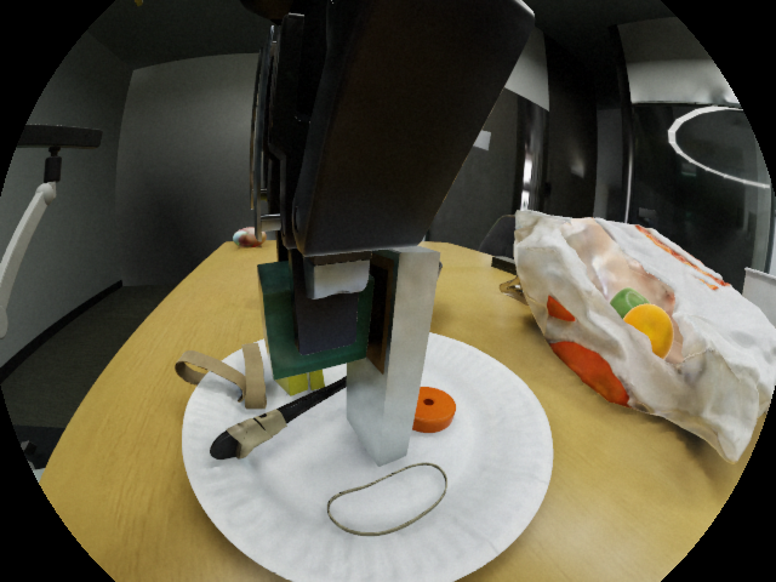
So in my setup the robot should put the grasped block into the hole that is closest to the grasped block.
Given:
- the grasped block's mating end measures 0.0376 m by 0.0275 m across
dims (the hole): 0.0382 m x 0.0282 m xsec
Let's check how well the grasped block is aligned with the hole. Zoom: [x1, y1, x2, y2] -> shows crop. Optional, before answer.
[250, 170, 460, 380]
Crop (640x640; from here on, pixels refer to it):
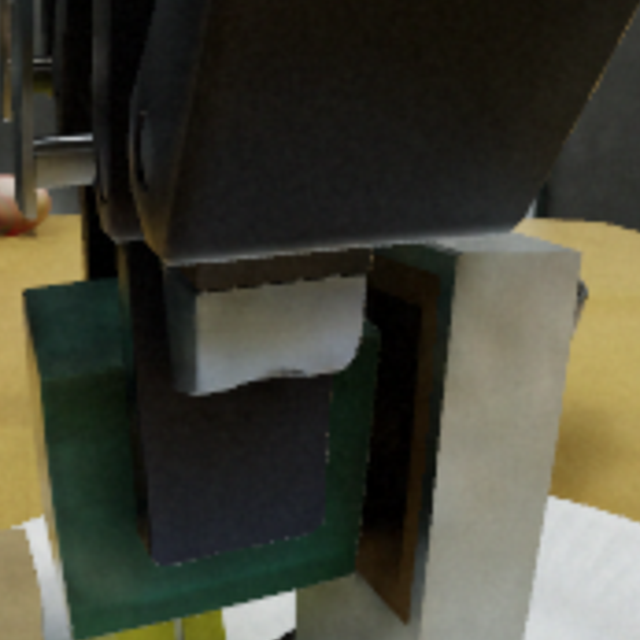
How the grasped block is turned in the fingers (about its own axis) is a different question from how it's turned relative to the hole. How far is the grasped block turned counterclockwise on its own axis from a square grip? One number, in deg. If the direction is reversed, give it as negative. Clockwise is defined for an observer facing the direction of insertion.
-2
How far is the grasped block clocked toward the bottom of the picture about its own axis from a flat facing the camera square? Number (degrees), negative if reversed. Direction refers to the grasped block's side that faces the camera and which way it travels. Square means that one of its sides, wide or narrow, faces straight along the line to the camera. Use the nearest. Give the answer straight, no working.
34
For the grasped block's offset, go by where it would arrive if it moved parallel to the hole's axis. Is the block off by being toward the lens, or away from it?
Away from the lens, 3.1 mm.
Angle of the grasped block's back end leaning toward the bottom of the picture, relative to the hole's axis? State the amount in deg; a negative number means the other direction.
3
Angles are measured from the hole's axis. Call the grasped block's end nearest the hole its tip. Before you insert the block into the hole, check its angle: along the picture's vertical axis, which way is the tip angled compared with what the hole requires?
Up
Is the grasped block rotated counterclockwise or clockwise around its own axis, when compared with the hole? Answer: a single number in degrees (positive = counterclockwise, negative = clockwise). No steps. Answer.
-10
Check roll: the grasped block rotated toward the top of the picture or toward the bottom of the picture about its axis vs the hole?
down
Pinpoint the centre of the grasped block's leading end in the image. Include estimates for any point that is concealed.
(329, 412)
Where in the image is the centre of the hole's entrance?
(360, 418)
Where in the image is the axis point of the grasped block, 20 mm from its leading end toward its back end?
(191, 435)
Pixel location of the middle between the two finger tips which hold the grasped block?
(196, 467)
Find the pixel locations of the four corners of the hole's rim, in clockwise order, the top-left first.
(326, 262), (423, 309), (399, 588), (315, 498)
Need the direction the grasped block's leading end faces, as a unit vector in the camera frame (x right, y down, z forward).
[0.86, -0.13, 0.49]
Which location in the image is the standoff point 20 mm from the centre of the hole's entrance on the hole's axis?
(220, 435)
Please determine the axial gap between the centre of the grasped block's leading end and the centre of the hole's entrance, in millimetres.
3.1 mm
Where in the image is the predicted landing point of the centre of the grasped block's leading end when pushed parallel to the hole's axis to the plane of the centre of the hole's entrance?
(349, 409)
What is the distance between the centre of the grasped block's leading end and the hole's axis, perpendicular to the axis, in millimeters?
3.5 mm
